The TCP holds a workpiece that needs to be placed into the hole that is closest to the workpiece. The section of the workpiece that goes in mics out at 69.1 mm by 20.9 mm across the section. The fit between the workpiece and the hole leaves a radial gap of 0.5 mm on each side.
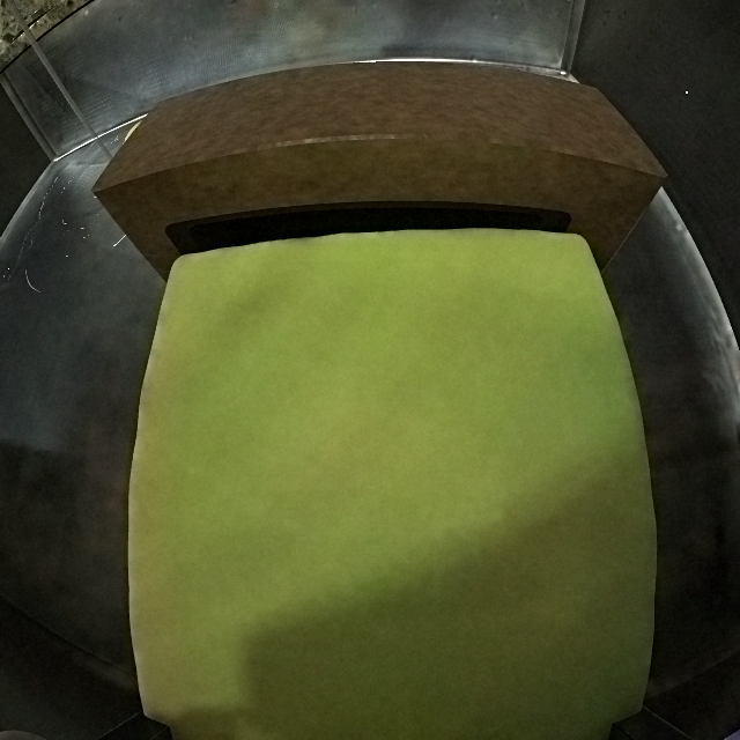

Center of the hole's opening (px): [363, 248]

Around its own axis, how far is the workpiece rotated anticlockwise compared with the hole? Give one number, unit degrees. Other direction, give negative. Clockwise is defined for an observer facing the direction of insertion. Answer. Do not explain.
1

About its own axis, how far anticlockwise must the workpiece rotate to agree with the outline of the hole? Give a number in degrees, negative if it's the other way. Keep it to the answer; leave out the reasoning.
-1
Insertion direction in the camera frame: [0.02, -0.93, 0.38]

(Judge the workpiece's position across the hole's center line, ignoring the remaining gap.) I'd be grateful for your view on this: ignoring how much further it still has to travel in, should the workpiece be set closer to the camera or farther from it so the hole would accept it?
farther

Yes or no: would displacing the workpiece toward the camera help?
No
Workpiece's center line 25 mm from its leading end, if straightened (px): [377, 407]
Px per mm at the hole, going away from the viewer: 3.2
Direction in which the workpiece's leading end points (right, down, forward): [-0.02, -0.93, 0.37]
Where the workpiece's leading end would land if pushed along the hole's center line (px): [379, 225]
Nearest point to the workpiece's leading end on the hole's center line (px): [362, 287]

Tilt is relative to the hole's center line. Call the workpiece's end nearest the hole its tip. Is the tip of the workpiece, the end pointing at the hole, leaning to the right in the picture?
No

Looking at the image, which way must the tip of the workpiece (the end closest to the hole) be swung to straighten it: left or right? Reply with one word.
right

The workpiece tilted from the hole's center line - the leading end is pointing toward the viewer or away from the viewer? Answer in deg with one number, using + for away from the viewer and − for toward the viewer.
0
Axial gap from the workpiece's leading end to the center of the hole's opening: 10 mm
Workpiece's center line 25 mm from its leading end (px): [384, 408]
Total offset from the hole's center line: 7 mm
